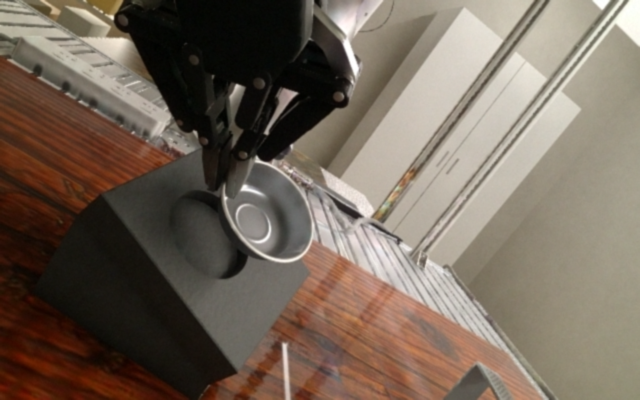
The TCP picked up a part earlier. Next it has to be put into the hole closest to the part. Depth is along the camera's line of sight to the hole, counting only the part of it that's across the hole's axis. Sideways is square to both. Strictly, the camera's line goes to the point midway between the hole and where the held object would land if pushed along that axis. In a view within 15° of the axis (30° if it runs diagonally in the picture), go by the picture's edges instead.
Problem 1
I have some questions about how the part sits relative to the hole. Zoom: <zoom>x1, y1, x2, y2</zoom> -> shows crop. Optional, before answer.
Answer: <zoom>130, 180, 310, 360</zoom>
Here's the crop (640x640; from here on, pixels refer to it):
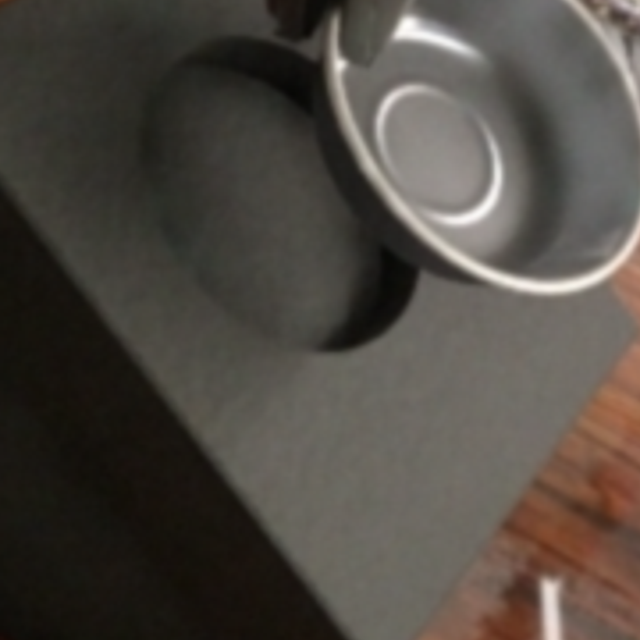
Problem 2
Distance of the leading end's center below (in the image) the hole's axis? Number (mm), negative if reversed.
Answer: +9
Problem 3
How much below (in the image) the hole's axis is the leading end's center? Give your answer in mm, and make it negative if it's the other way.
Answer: +9
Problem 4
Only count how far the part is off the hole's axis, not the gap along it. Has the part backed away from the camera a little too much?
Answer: Yes
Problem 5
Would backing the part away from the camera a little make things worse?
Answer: Yes
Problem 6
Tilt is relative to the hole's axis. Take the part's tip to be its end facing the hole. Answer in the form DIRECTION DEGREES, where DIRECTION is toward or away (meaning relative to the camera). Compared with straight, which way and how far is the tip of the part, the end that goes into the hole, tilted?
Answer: away 6
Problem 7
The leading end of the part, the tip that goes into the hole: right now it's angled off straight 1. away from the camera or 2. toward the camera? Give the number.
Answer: 1
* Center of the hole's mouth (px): (290, 188)
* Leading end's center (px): (433, 149)
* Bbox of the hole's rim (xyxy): [139, 36, 421, 352]
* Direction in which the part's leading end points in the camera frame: [-0.68, 0.45, 0.58]
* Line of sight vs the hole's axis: 47 degrees
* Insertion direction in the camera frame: [-0.75, 0.45, 0.49]
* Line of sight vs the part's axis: 46 degrees
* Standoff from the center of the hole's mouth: 28 mm
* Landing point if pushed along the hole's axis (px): (340, 208)
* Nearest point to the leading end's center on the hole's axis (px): (383, 127)
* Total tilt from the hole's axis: 7 degrees
